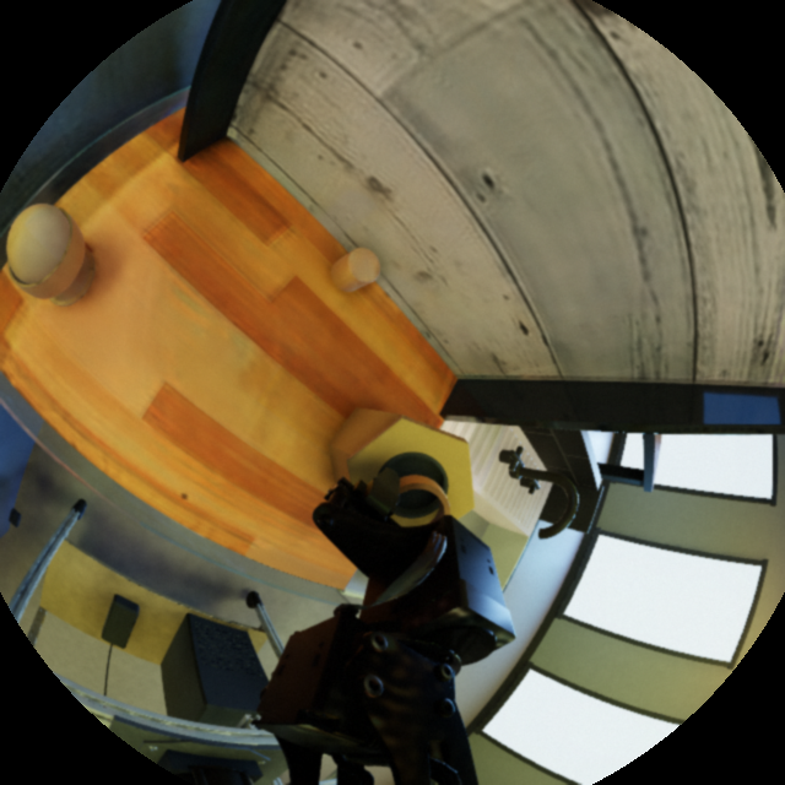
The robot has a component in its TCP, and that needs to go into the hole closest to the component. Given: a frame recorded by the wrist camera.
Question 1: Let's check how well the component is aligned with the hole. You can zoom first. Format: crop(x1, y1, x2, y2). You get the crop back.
crop(340, 400, 500, 560)
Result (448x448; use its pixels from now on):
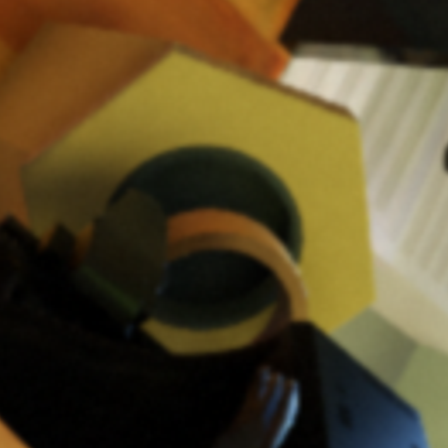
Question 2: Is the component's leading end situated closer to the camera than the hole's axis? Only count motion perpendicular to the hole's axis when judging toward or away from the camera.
no
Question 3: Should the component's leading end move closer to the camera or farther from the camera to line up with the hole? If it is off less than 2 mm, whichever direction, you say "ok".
closer
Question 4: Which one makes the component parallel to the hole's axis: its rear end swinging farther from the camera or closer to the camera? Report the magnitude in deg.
2° farther
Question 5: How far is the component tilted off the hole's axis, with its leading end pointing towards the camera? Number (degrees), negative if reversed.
-2
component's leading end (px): (205, 293)
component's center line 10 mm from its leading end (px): (210, 312)
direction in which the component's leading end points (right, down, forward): [-0.03, -0.04, 1.00]
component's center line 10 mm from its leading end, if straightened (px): (205, 313)
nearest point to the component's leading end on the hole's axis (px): (201, 258)
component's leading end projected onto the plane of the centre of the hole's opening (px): (205, 276)
